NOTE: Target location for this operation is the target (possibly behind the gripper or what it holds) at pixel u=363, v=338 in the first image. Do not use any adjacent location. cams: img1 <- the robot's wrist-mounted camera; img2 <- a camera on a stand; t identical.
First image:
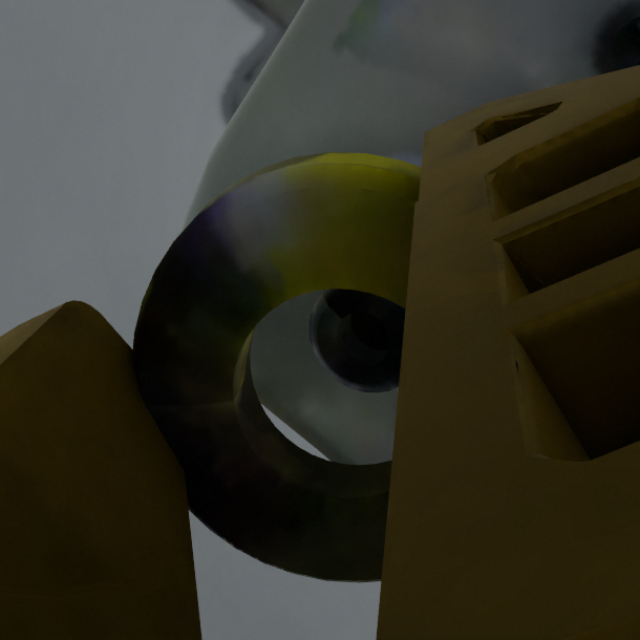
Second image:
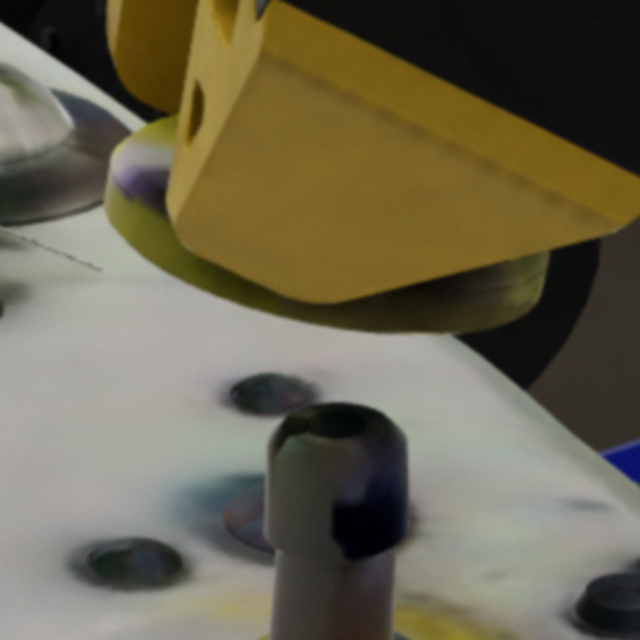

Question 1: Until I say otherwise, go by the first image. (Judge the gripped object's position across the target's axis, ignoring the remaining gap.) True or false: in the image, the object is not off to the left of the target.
True

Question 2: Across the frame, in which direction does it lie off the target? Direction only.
right

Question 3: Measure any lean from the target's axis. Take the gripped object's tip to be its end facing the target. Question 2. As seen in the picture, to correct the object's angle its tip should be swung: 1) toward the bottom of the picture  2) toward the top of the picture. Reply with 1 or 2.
1

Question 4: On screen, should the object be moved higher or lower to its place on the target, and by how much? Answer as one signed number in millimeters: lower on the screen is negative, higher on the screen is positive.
-2 mm

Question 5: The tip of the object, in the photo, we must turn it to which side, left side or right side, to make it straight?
right

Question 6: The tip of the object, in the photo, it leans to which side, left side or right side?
left

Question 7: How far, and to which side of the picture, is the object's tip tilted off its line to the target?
5° to the left
